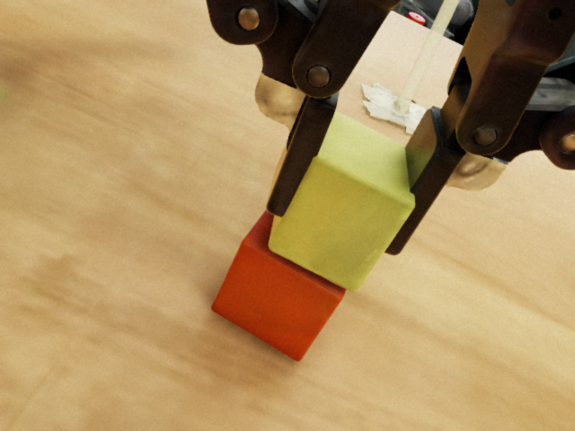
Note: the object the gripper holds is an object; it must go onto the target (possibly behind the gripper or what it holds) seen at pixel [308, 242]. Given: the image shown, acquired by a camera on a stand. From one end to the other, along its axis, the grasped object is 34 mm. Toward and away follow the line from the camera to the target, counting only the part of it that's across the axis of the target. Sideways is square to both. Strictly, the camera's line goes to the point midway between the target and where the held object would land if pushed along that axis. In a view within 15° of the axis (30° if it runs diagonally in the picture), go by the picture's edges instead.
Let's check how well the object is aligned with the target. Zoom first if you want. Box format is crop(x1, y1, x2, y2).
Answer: crop(190, 130, 410, 350)
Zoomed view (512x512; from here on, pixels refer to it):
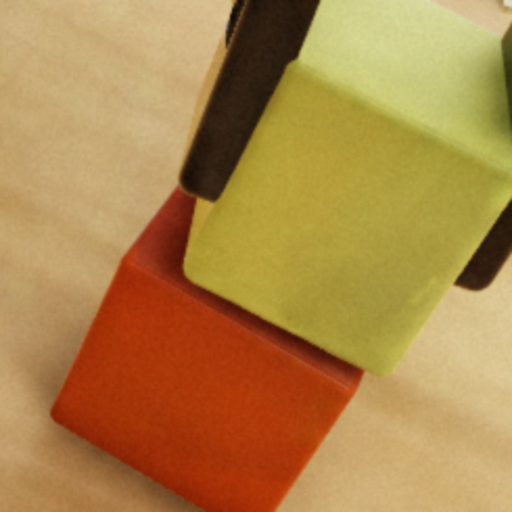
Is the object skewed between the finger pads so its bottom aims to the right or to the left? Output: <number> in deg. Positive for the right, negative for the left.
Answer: -1.9
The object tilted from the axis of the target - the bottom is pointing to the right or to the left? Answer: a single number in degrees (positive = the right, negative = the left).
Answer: 0.9
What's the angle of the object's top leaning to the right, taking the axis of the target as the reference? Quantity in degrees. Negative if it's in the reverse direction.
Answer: -0.9
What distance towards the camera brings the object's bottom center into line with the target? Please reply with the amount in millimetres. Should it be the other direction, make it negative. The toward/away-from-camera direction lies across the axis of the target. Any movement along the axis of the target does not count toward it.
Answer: 0.8
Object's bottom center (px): [292, 256]
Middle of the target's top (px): [276, 262]
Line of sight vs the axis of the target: 50.7°
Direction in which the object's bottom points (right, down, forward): [-0.35, 0.72, 0.60]
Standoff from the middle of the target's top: 1.4 mm
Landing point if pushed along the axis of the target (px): [288, 264]
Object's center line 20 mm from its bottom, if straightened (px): [358, 143]
